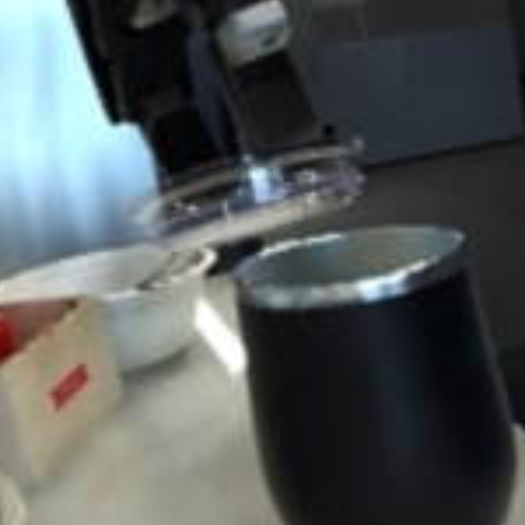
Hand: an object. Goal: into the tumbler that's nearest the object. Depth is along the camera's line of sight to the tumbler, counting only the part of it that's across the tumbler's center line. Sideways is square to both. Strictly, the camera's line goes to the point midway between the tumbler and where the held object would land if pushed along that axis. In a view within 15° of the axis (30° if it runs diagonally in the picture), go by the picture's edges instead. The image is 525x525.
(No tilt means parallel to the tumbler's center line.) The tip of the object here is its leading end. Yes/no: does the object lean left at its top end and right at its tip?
yes
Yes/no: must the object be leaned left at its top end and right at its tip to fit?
no
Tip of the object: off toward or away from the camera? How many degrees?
Toward, 14°
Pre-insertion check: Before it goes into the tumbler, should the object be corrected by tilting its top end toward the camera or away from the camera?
Its top end should be tilted 14° toward the camera.
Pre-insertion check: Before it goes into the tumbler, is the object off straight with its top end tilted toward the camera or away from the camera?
Its top end is tilted 14° away from the camera.
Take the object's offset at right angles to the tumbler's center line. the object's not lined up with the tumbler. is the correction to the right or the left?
to the right
